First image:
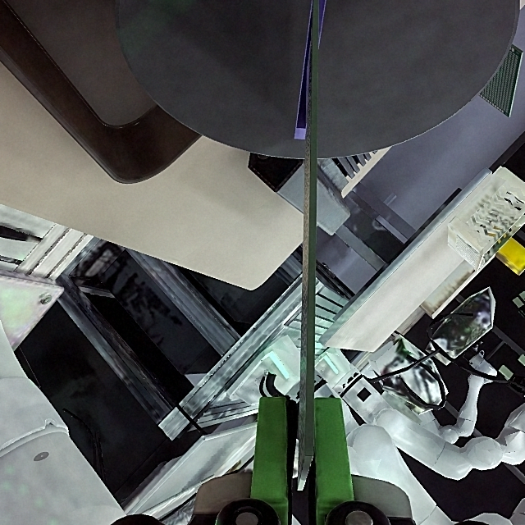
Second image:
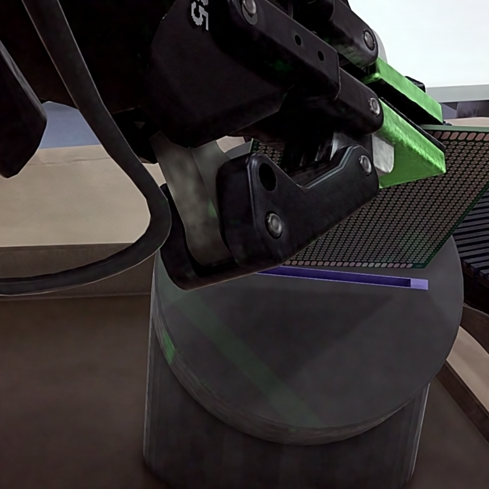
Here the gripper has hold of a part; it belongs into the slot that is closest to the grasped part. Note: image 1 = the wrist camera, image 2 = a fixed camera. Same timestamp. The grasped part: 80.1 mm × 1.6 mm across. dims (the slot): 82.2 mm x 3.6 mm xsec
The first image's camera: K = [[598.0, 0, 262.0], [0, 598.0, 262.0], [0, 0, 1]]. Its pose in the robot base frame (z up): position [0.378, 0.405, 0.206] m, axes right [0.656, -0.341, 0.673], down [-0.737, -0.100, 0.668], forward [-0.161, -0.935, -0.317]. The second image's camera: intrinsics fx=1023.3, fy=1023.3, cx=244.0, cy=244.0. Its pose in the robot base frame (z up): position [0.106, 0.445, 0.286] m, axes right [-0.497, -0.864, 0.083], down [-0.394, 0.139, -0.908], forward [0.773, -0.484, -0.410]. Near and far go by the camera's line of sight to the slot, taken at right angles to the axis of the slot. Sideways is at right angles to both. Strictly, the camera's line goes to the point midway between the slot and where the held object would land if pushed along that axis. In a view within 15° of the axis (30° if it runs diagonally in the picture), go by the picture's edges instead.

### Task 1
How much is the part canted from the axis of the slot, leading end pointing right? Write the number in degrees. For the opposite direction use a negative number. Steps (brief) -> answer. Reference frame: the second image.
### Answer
Leading end at [325, 264]
50 mm back along its center line: [349, 217]
If it were straight, that would be at [353, 216]
The difference has a component of 3.1 px left
At about 2.87 px/mm, that's 3.1 / 2.87 = 1.1 mm
Its rear end leans asin(1.1 / 50) = 1° that way, so its leading end points right
Answer: +1
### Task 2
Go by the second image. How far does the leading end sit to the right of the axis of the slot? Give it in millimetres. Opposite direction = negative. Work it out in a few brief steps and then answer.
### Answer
Leading end at [325, 264], slot at [311, 273]
Gap along the axis ≈ 11.7 mm
Pushed straight in, it lands at [319, 274]
Its miss has a component of 6.7 px right
Scale that way ≈ 2.48 px/mm
Offset = 6.7 / 2.48 = 2.7 mm
Answer: +2.7
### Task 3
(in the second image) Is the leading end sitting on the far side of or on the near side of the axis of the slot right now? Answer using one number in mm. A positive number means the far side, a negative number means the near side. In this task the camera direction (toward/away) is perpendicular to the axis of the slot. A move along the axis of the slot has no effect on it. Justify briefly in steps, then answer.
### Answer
The second image: leading end at [325, 264], slot at [311, 273]
The first image: leading end at [310, 87], slot at [311, 53]
Let g be the gap along the axis, d the offset away from the second image's camera, and s the offset to the right in the second image
s ≈ 2.7 mm
In the second image it looks 5.8 mm out along the axis: 0.37 g + 0.93 d - 0.01 s = 5.8
In the first image it looks 10.7 mm out along the axis: 0.73 g + 0.36 d + 0.58 s = 10.7
Solving: g = 11.7 mm, d = 1.6 mm
Answer: +1.6
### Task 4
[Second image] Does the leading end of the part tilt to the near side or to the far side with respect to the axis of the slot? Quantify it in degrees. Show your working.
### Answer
If it were straight, the part would be seen about 23° from end-on
It's seen about 22° from end-on
Its rear end leans 23 - 22 = 1° to the near side, so its leading end points to the far side
Answer: 1° to the far side
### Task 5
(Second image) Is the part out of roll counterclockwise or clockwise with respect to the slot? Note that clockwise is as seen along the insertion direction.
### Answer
Counterclockwise
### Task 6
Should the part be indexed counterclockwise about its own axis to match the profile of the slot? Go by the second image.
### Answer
No
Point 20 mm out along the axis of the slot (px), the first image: [310, 102]
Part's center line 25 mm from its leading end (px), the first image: [309, 151]
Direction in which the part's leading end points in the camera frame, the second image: [-0.10, 0.35, 0.93]
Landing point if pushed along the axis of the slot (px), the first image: [311, 59]
